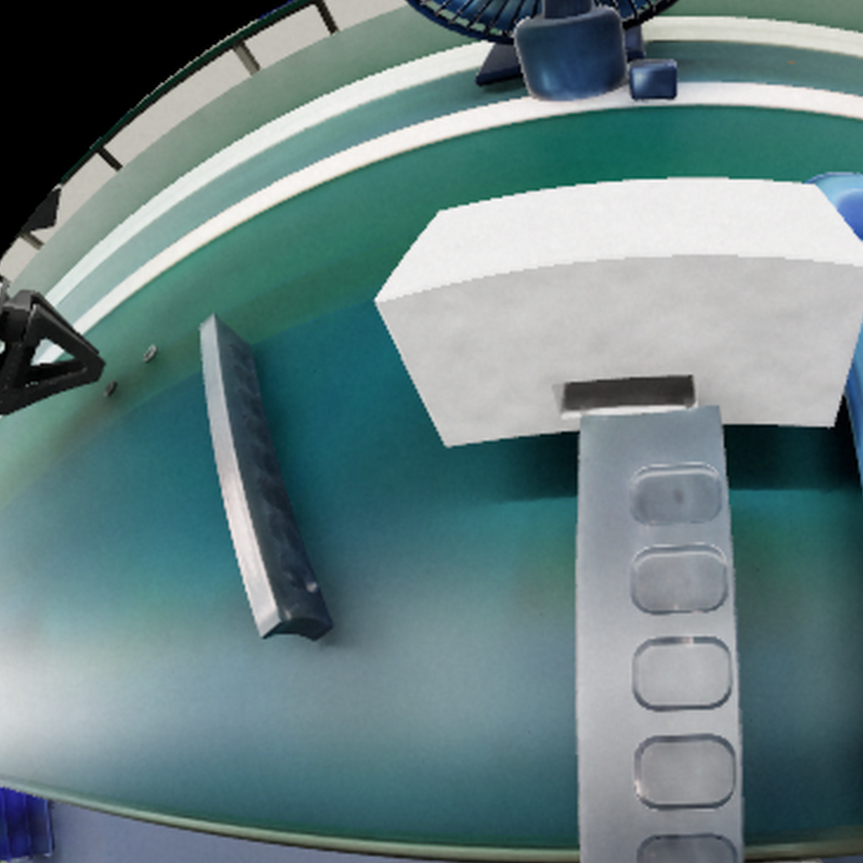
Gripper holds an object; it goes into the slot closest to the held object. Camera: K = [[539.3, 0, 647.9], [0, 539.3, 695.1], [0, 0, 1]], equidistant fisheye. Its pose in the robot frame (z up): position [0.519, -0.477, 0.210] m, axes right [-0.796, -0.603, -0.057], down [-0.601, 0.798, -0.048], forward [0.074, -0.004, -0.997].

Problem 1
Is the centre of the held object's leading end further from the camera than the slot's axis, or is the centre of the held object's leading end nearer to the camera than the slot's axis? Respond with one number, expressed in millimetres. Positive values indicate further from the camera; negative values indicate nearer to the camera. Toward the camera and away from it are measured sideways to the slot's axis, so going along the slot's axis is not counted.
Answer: 1.8
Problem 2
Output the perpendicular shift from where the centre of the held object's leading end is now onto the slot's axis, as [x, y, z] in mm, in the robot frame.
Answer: [5.2, 3.4, 2.2]
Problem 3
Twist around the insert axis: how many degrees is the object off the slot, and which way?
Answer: 4°, counterclockwise
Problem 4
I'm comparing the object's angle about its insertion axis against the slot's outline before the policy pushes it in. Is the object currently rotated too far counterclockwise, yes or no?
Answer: Yes.
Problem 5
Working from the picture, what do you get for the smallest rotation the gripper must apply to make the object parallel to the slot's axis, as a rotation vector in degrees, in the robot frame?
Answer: [10, 8, 0]
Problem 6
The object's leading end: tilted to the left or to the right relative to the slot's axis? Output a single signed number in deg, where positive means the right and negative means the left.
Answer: -1
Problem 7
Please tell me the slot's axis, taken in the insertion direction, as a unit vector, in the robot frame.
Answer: [0.60, -0.75, -0.27]
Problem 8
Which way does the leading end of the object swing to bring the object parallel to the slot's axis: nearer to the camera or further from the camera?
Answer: further
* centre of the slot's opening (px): (625, 396)
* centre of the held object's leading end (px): (651, 418)
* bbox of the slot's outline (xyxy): [551, 375, 697, 419]
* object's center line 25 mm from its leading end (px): (654, 507)
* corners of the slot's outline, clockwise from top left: (551, 384), (697, 375), (697, 411), (559, 419)
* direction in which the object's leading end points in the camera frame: [-0.02, -0.99, 0.10]
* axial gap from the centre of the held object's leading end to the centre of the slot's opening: 6.8 mm
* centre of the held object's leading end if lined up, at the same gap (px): (625, 413)
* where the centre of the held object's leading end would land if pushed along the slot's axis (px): (651, 401)
